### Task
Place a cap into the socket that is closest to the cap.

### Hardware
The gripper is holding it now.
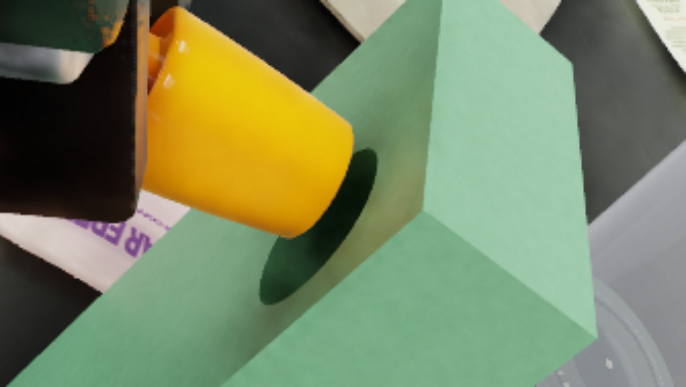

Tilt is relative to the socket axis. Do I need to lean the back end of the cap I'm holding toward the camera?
No.

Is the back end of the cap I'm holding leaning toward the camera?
Yes.

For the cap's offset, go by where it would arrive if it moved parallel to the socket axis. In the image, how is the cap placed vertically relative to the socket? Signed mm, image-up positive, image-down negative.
+4.1 mm

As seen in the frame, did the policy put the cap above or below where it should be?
Above

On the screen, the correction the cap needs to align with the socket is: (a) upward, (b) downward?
(b) downward

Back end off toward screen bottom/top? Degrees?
Toward screen bottom, 8°

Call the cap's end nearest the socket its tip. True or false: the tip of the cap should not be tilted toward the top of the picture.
True
